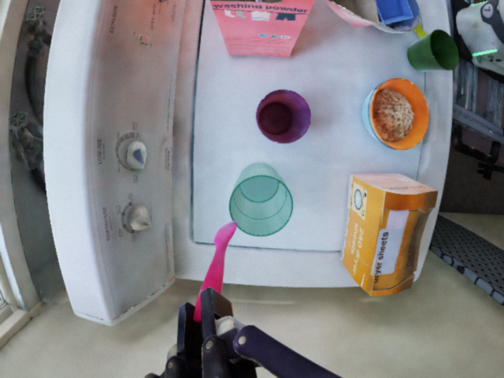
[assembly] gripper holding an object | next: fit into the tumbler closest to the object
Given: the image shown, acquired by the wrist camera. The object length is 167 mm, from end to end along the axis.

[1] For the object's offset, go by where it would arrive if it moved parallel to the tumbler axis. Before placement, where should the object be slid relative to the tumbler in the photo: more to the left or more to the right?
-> It should be slid more to the right.
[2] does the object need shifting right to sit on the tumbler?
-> yes
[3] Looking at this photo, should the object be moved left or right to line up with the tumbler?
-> It should be moved right.
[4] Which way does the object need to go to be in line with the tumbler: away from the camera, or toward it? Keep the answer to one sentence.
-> It needs to go toward the camera.
